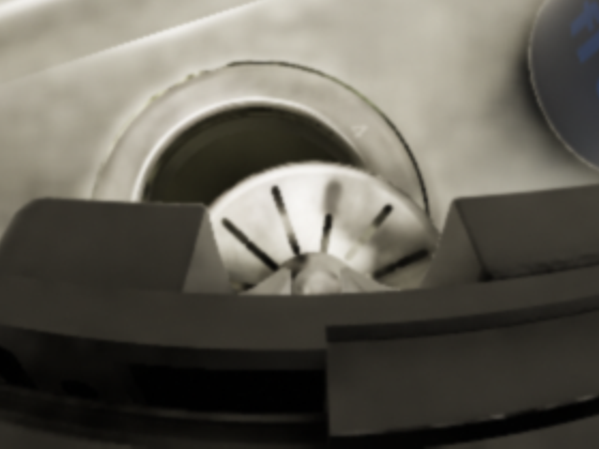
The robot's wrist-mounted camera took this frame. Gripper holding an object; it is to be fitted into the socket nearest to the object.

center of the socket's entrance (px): (256, 220)
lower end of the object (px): (313, 298)
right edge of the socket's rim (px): (435, 218)
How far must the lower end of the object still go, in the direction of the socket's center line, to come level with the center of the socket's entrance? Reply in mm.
Can't tell exactly from nearly end-on: probably 0 to 9 mm. A side view would settle it.
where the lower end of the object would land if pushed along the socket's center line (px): (313, 298)
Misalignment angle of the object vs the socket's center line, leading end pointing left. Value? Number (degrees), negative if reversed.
-0.3
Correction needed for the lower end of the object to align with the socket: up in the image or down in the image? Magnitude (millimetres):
26 mm up
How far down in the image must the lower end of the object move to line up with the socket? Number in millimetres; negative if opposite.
-26
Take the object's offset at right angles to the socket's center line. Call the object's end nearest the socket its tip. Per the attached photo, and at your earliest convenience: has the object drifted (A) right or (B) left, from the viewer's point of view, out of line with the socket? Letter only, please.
A
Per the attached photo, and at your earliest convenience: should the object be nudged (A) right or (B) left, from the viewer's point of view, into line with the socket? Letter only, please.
B
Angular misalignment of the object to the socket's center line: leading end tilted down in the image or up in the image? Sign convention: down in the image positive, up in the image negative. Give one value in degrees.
4.4
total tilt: 4.4°
